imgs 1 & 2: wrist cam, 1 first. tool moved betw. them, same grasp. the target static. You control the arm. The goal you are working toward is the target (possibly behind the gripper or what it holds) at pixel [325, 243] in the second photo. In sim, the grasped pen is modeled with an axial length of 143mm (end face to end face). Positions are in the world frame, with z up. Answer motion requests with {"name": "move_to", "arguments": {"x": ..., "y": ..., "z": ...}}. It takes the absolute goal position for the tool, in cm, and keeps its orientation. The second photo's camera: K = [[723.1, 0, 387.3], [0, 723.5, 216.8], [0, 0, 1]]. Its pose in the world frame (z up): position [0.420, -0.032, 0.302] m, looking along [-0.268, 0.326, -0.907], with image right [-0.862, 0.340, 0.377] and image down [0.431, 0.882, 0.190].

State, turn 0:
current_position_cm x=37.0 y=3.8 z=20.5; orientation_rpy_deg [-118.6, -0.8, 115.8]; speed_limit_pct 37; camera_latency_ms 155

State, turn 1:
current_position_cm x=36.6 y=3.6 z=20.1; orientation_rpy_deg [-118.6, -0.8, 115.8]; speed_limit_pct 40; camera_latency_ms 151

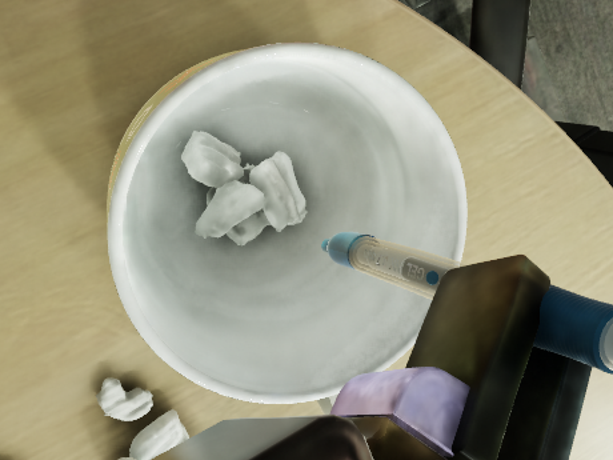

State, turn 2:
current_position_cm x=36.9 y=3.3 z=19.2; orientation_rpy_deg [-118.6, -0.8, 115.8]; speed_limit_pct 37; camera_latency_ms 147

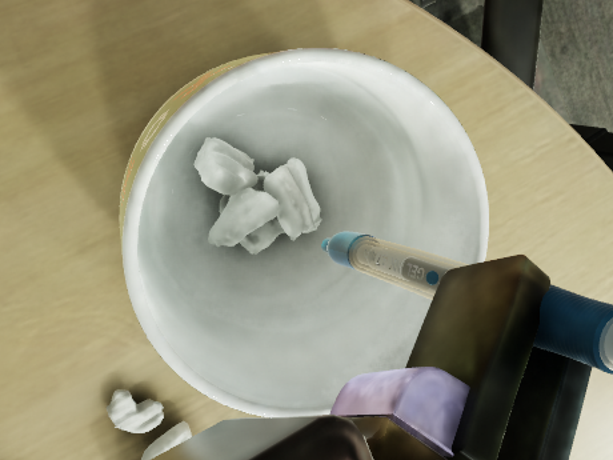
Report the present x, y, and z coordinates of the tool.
x=36.9 y=3.3 z=19.2

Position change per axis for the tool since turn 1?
x=0.3 y=-0.3 z=-0.9

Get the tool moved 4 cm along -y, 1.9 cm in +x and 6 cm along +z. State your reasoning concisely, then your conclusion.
Now at x=36.9 y=3.3 z=19.2
Move by x=1.9 y=-4.0 z=6.0
x: 36.9 + 1.9 = 38.8
y: 3.3 - 4.0 = -0.7
z: 19.2 + 6.0 = 25.2
So: {"name": "move_to", "arguments": {"x": 38.8, "y": -0.7, "z": 25.2}}
